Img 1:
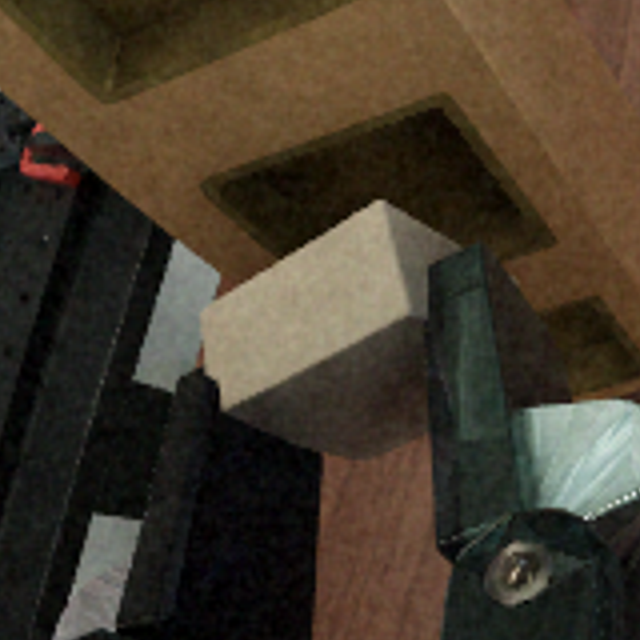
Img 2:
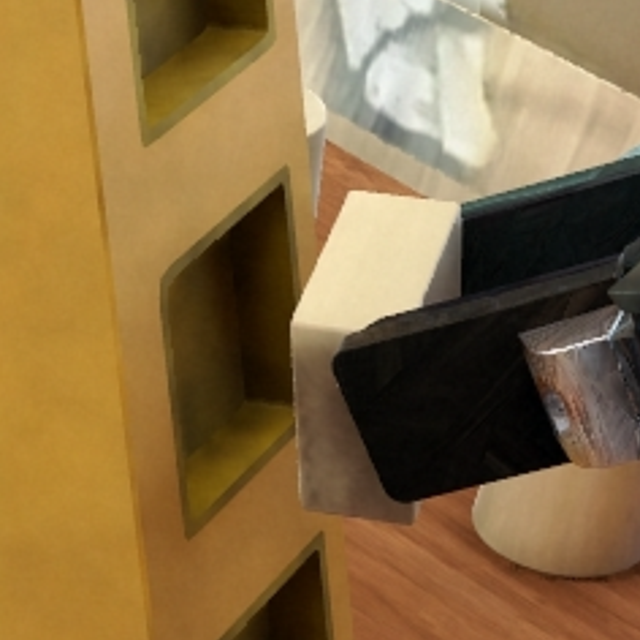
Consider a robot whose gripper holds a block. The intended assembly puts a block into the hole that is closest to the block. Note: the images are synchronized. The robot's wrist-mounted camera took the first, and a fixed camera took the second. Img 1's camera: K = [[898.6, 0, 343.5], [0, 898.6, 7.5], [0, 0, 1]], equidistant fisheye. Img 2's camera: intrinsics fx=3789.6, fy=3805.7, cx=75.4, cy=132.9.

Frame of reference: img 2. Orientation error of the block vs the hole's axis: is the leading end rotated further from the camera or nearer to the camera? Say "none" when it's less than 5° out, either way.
nearer
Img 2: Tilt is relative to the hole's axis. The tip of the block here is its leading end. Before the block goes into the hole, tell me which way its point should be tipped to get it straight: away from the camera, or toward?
Away
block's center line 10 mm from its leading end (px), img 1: (374, 367)
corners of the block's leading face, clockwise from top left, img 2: (348, 187), (357, 375), (298, 513), (287, 321)
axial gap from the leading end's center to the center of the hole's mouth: 13 mm
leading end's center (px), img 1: (360, 297)
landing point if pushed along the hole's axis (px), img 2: (230, 337)
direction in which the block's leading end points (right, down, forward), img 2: [-0.95, -0.10, 0.30]
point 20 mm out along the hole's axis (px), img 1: (380, 351)
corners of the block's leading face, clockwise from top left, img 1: (190, 311), (380, 194), (519, 277), (345, 372)
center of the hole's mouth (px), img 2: (237, 350)
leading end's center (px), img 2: (324, 349)
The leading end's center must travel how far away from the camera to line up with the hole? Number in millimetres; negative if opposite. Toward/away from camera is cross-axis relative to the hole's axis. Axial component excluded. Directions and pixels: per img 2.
3
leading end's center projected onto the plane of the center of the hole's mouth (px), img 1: (363, 211)
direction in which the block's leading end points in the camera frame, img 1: [-0.16, -0.64, 0.75]
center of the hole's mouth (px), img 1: (382, 218)
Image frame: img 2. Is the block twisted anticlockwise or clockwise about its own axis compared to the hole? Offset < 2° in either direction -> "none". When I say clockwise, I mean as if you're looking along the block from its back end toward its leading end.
anticlockwise
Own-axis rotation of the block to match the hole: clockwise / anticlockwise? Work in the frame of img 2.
clockwise
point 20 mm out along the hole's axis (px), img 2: (380, 368)
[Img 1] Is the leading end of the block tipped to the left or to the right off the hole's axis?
left
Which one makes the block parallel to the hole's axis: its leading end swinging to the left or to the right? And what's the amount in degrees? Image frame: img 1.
right, 11°
